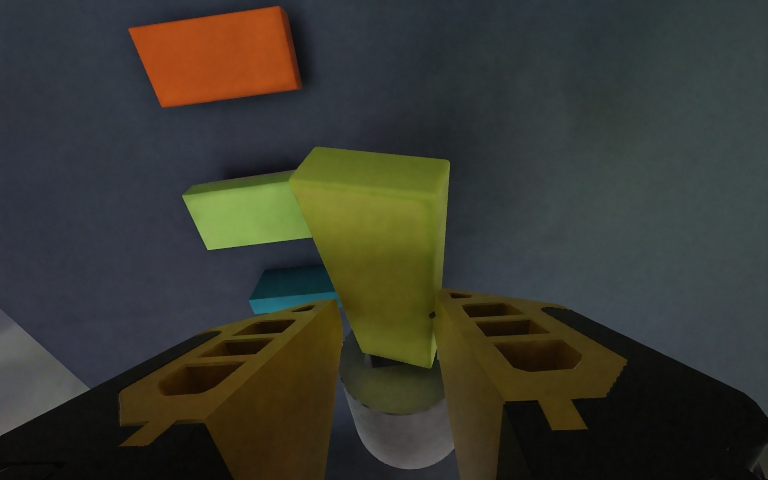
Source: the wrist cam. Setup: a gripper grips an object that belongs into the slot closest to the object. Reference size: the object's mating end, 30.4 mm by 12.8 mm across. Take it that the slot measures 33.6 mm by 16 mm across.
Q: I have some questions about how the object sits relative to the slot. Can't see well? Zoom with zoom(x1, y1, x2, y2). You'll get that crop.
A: zoom(220, 30, 670, 480)
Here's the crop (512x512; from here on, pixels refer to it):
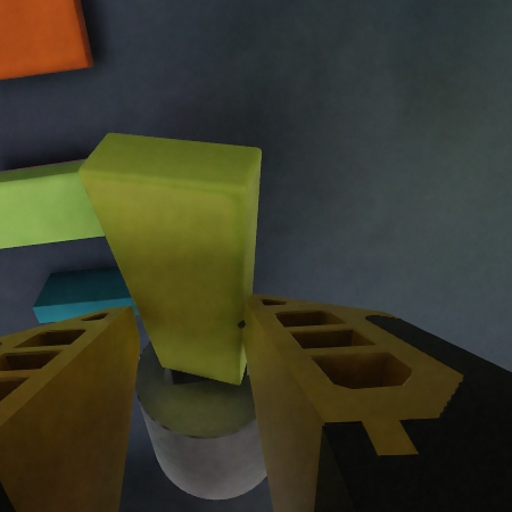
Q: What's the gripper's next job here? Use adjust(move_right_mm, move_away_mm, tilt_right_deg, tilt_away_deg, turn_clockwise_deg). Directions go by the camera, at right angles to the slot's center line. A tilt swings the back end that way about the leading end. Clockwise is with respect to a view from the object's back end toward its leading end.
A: adjust(0.4, 4.4, 1, 19, -20)
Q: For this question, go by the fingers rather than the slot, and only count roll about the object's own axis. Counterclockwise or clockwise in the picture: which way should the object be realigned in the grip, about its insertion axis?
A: counterclockwise
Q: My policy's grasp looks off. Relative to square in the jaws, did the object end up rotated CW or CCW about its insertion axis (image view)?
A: CW
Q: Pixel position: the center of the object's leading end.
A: x=204, y=361
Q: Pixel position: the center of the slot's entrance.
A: x=206, y=365
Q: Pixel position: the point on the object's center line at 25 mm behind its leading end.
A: x=199, y=332
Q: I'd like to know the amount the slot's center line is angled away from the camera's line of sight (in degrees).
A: 39
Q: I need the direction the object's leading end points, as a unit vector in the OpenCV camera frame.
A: [0.11, 0.64, 0.76]
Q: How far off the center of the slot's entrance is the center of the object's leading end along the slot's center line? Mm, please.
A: 7.4 mm
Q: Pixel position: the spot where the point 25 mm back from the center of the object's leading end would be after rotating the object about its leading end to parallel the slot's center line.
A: x=197, y=311
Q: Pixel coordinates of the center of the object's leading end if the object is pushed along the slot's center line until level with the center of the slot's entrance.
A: x=206, y=374
